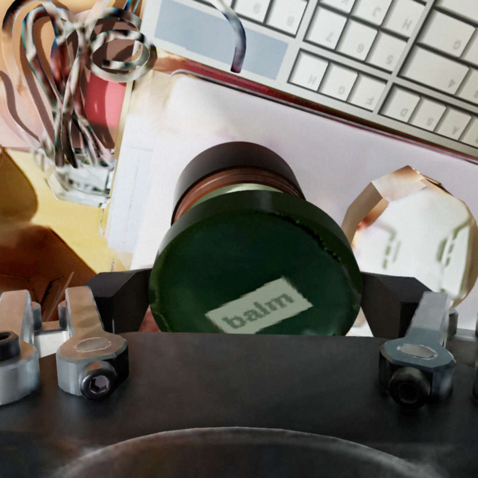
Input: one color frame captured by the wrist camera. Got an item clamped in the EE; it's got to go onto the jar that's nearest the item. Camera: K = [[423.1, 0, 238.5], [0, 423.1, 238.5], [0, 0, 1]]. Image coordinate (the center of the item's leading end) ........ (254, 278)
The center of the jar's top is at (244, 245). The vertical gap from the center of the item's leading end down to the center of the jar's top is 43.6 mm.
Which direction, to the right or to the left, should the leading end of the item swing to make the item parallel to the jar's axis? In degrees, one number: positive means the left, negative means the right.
5.0
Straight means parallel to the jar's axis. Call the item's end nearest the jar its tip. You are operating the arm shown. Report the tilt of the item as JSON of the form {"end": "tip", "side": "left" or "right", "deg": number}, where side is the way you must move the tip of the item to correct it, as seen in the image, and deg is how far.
{"end": "tip", "side": "left", "deg": 5.0}
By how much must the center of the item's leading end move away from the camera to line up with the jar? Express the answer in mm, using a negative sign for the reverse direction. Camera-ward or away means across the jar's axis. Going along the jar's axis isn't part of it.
12.3
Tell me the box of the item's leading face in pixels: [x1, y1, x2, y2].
[155, 189, 354, 348]
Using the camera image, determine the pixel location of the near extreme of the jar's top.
(232, 180)
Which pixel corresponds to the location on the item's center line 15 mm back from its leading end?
(255, 303)
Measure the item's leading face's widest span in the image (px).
199 px
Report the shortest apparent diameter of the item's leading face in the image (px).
158 px
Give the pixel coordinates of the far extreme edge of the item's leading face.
(265, 347)
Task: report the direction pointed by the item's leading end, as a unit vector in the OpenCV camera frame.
[0.01, -0.54, 0.84]
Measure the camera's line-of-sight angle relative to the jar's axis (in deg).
34.0°
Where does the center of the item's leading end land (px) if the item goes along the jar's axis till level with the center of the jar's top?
(244, 224)
